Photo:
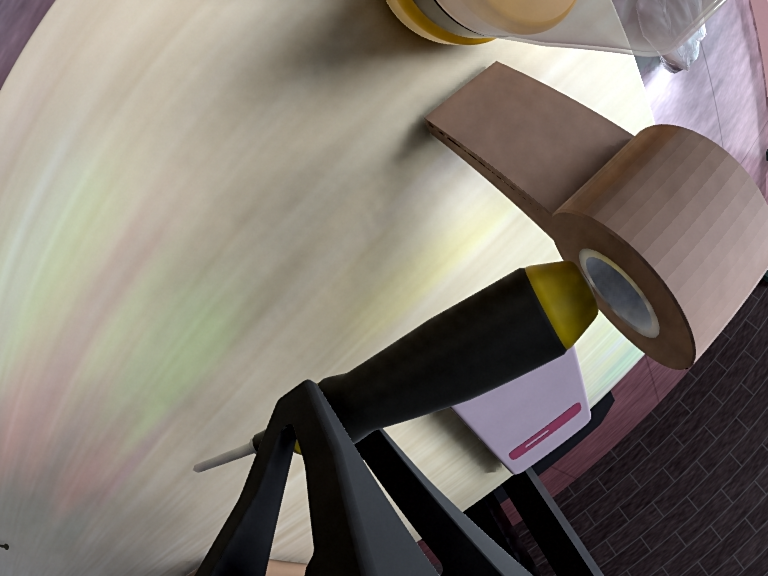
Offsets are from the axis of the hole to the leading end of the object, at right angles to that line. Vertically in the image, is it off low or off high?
High
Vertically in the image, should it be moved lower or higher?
Lower
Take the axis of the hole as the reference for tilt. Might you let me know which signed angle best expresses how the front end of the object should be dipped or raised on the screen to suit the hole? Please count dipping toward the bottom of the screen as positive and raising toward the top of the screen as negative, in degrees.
-14°
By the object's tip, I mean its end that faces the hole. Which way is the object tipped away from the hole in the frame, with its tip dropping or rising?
dropping
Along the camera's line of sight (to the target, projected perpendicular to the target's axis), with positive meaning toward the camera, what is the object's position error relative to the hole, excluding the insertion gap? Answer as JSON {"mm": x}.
{"mm": 7.7}
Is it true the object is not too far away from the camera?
Yes
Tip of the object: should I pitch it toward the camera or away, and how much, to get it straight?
Away, 12°
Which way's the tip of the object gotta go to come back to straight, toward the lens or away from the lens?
Away
